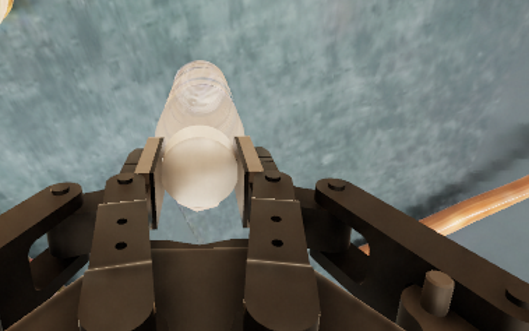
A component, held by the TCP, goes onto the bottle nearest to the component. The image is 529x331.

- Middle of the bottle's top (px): (199, 186)
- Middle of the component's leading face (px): (199, 159)
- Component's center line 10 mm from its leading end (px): (199, 169)
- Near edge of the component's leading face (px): (199, 125)
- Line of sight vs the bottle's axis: 26°
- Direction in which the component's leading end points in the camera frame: [-0.01, -0.33, 0.94]
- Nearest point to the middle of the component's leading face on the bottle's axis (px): (199, 188)
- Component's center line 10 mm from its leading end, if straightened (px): (199, 168)
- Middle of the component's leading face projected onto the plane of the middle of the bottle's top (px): (199, 156)
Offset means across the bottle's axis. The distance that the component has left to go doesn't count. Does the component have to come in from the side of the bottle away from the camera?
No
